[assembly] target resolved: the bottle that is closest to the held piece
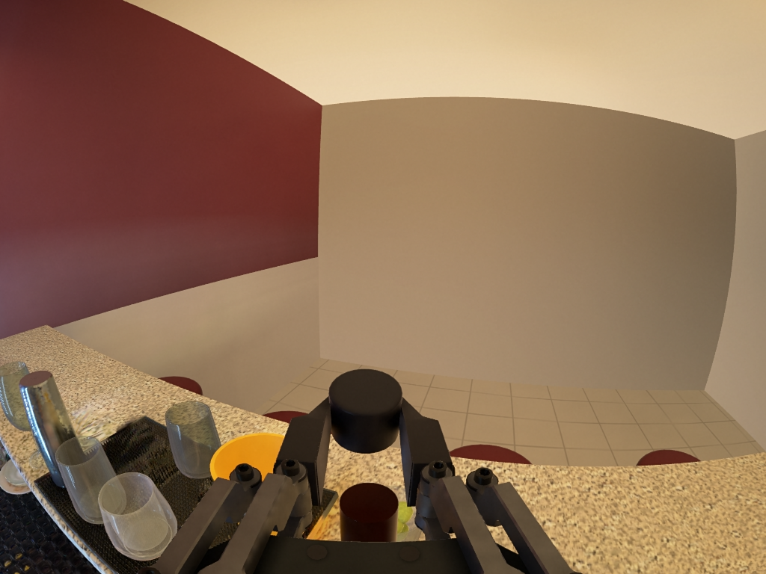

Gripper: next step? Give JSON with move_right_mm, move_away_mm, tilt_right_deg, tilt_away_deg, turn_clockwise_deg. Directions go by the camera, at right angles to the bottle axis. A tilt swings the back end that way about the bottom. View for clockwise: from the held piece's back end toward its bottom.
{"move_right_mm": 2.0, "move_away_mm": -14.8, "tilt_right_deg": 0, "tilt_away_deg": 11, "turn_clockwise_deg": 0}
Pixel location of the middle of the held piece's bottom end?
[365, 428]
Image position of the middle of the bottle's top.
[368, 500]
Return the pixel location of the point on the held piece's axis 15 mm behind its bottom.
[365, 404]
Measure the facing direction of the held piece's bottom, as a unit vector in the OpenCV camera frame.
[-0.04, 0.92, 0.38]
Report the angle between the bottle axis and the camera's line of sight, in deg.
43°
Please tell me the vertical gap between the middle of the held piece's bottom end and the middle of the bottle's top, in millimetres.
33.5 mm
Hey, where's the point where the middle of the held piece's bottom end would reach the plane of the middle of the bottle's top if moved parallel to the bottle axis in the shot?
[364, 480]
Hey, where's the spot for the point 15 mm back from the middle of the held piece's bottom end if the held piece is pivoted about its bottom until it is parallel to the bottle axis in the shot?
[365, 400]
